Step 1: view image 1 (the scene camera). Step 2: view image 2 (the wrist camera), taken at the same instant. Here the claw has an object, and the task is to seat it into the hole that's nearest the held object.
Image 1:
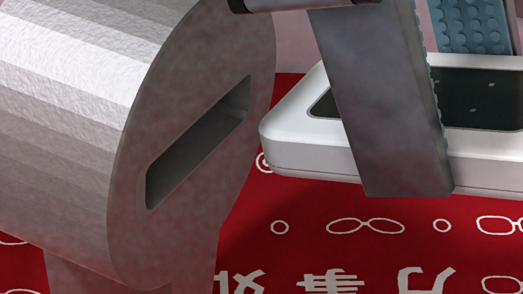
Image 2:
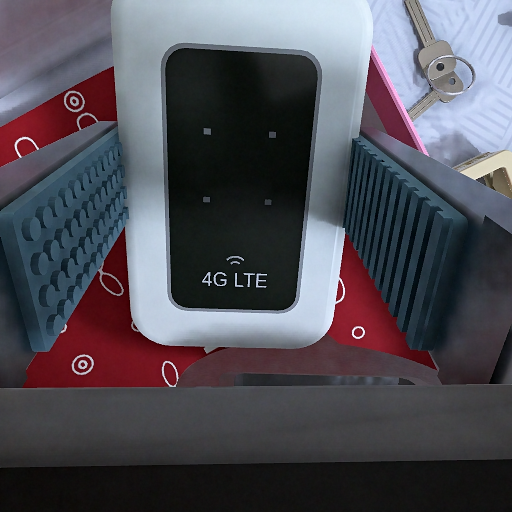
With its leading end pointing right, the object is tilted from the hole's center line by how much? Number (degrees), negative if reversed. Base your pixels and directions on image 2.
-1

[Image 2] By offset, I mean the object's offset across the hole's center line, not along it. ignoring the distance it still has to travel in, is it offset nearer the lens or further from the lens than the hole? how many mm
nearer the lens, 3 mm

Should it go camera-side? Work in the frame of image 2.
No.

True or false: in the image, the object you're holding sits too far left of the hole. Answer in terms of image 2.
True

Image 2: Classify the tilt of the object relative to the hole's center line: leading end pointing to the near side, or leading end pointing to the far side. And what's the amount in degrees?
Far side, 16°
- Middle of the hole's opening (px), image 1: (201, 139)
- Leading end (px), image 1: (292, 107)
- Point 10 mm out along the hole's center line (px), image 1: (231, 151)
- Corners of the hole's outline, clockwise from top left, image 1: (145, 168), (251, 70), (248, 114), (145, 216)
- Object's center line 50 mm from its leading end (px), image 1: (450, 119)
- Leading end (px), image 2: (232, 337)
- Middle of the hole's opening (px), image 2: (327, 385)
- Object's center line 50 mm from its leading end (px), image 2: (238, 170)
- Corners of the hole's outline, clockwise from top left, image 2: (233, 372), (408, 377), (431, 399), (233, 394)
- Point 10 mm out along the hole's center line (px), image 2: (330, 354)
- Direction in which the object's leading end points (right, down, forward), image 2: [-0.05, 0.93, 0.38]
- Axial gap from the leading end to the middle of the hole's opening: 14 mm
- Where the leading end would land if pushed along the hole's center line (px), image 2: (230, 382)
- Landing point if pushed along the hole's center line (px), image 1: (251, 93)

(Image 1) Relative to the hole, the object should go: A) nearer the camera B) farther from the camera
A
